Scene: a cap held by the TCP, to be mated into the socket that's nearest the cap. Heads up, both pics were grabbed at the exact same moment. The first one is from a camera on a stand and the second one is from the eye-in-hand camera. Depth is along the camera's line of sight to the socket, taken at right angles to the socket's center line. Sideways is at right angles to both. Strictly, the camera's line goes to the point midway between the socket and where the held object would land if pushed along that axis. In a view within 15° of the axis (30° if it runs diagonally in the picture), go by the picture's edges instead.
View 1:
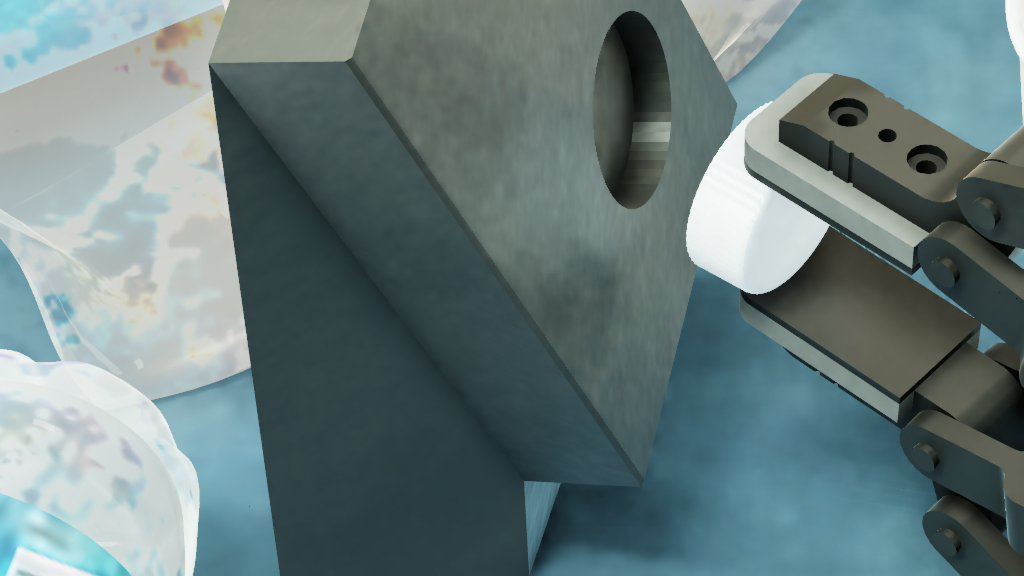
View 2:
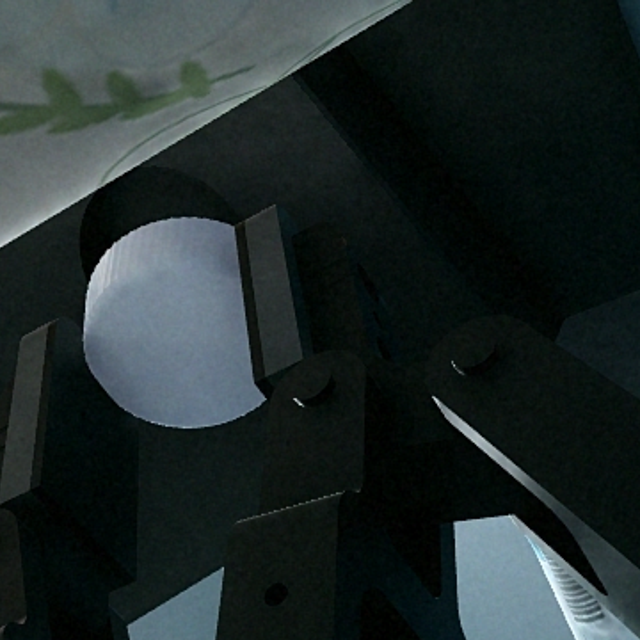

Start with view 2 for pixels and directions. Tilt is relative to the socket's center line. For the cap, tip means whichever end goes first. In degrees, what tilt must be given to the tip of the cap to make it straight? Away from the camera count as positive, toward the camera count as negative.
-11°
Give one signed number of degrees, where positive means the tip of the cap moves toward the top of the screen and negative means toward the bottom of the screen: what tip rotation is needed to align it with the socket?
-24
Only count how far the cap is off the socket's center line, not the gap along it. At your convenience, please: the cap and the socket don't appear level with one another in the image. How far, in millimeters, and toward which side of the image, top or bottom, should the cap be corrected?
Toward the top, 7.9 mm
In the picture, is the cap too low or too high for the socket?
It's too low in the picture.
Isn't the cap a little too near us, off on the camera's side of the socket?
Yes
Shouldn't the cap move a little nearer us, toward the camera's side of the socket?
No
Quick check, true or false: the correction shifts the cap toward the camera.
False
